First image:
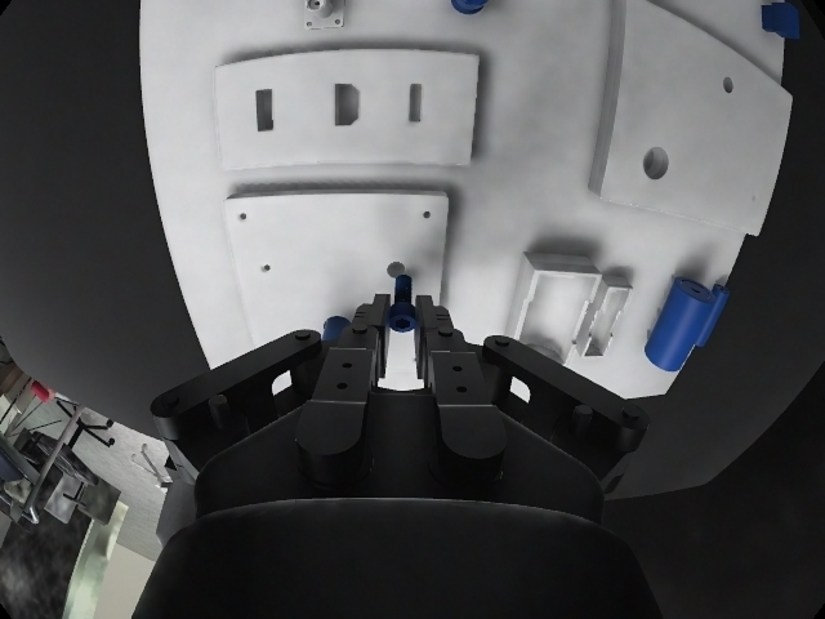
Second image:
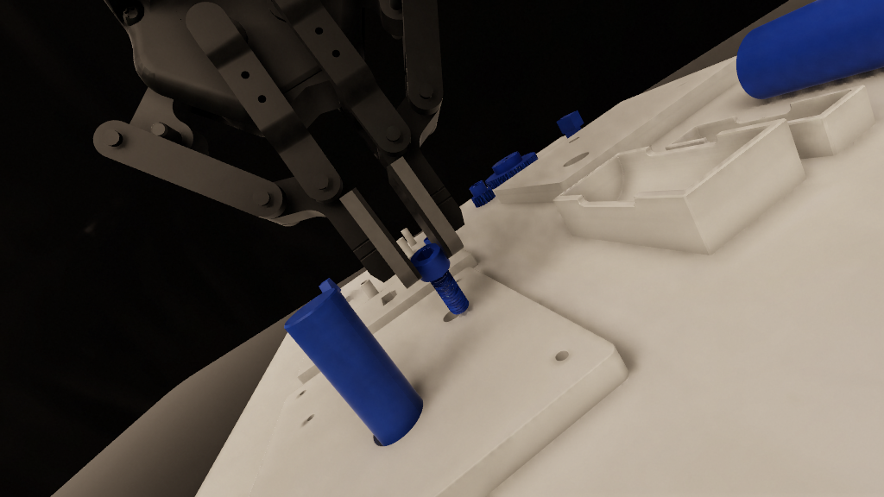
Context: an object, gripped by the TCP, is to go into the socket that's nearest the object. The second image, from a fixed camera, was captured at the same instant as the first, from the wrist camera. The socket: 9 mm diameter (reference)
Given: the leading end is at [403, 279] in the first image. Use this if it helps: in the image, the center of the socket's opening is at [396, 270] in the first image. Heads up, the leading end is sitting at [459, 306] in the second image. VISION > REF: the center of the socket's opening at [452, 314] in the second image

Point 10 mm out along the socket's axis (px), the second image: [439, 294]
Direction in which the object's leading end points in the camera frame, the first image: [0.00, -0.76, 0.65]
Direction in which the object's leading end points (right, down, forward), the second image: [0.47, 0.75, 0.47]
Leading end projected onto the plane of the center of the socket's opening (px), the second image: [463, 311]

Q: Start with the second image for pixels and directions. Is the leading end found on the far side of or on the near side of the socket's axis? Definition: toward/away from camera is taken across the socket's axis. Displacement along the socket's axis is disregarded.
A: Near side
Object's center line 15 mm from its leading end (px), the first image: [403, 302]

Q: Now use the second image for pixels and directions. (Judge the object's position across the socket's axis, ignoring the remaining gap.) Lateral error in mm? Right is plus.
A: 4.0 mm

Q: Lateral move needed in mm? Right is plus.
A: -4.0 mm

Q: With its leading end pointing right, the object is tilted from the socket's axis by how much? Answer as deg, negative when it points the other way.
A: 0

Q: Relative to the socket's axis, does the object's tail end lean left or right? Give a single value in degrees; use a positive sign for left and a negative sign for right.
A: 0
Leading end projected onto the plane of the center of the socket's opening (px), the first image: [403, 277]
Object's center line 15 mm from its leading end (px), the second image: [442, 280]

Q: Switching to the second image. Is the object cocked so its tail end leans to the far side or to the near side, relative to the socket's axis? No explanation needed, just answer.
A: Near side
